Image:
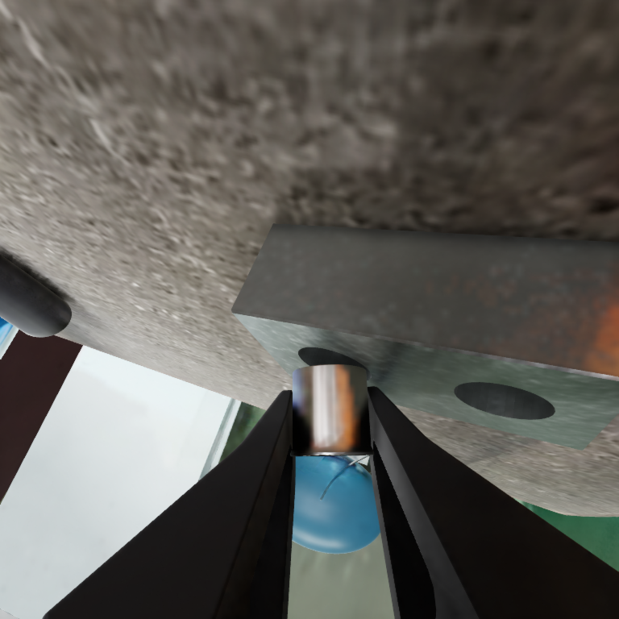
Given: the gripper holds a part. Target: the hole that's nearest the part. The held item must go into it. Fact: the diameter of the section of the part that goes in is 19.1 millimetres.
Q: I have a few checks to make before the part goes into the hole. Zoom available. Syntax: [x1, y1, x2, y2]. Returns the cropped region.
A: [250, 280, 430, 460]
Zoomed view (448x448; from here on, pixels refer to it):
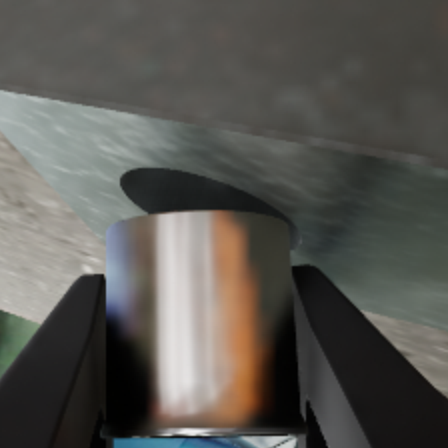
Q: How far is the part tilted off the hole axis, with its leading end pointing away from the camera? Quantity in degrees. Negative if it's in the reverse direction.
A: -5
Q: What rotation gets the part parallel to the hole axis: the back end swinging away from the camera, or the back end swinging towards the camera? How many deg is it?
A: Towards, 5°
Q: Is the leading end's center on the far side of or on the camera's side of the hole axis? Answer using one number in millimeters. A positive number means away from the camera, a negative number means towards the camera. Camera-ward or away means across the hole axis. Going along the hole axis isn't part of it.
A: -4.8
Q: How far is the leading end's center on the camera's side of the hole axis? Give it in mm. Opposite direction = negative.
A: 4.8
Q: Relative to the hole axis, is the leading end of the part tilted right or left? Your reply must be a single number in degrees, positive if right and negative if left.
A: -21
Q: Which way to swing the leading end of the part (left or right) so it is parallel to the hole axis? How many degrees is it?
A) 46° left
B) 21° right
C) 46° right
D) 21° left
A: B
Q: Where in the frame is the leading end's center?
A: (196,229)
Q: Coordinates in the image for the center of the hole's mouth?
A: (209,212)
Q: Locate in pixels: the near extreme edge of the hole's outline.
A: (219,181)
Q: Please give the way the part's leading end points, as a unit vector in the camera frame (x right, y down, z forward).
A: [-0.02, -0.94, 0.35]
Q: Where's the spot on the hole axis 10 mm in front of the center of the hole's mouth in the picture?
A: (180,297)
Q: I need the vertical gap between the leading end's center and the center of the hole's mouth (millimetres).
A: 3.8 mm
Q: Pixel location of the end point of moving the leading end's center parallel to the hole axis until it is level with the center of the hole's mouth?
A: (208,197)
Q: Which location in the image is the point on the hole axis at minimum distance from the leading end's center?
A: (198,244)
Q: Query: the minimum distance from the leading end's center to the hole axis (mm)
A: 4.8 mm
